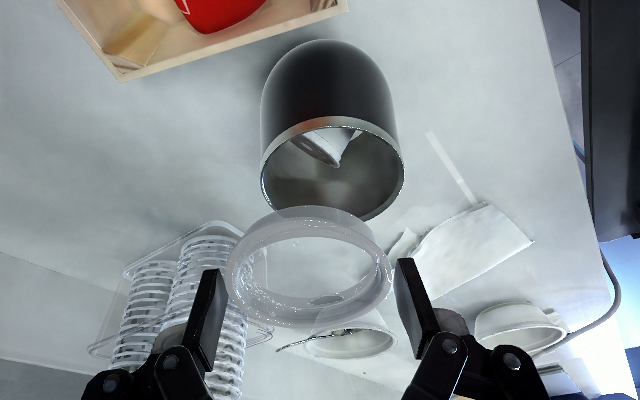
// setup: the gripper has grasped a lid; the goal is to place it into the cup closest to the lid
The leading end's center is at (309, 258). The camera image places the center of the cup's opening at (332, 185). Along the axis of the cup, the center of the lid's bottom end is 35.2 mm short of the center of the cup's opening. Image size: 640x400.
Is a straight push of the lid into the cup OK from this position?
No. Tilt the lid's rear end 8° further from the camera, pivoting on its leading end. Move the lid 14 mm to the right and 16 mm nearer to the camera. Then slide it straight in.
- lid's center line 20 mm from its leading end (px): (310, 291)
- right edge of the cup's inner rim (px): (401, 182)
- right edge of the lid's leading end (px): (380, 254)
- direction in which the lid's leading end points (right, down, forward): [-0.04, -0.64, 0.77]
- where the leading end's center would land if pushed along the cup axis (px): (309, 206)
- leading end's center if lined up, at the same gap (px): (336, 238)
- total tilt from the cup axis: 8°
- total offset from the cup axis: 21 mm
